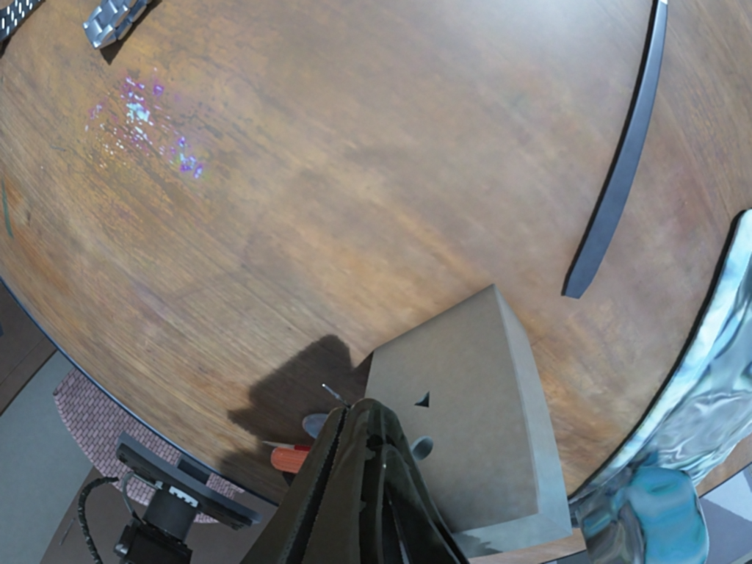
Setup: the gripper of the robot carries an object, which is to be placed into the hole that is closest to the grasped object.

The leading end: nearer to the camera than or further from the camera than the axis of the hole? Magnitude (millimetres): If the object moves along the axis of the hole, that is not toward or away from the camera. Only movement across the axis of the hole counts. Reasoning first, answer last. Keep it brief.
Leading end at x=379, y=429, hole at x=421, y=448
Gap along the axis ≈ 21.8 mm
Pushed straight in, it lands at x=423, y=461
Its miss has a component of 9.5 px nearer to the camera
Scale that way ≈ 2.15 px/mm
Offset = 9.5 / 2.15 = 4.4 mm
=> 4.4 mm nearer
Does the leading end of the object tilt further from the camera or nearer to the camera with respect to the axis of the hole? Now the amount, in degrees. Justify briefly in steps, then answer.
If it were straight, the object would be seen about 53° from end-on
It's seen about 48° from end-on
Its tail end leans 53 - 48 = 5° nearer to the camera, so its leading end points further from the camera
=> 5° further
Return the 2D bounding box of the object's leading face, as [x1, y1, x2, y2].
[368, 418, 389, 441]
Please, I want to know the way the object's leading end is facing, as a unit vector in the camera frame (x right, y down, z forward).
[0.58, 0.70, 0.41]
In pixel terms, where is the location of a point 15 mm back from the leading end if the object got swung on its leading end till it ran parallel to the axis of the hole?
x=342, y=401
